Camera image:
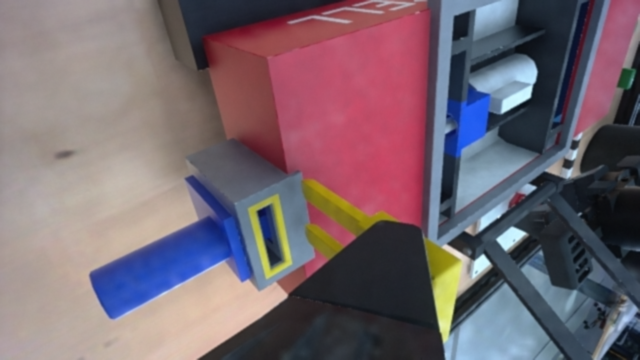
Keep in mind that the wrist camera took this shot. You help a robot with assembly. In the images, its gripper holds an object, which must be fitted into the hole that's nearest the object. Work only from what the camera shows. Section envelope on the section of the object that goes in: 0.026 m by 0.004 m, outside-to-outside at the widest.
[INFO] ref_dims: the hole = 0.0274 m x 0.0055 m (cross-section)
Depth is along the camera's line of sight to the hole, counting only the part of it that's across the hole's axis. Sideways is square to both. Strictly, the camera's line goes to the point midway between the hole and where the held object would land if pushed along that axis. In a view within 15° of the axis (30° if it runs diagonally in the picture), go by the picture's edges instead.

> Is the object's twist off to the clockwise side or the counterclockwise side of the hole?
clockwise
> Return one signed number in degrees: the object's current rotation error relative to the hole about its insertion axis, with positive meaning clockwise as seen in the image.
4
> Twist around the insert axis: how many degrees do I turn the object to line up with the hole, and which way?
4°, counterclockwise
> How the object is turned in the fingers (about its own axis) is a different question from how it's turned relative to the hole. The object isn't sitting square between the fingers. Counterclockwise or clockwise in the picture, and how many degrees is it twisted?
Clockwise, 5°
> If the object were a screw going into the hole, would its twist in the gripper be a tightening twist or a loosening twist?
It would be a tightening twist of 5 degrees.
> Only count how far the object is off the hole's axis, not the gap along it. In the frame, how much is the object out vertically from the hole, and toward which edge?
16 mm, toward the top edge
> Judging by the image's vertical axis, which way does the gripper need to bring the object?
Down
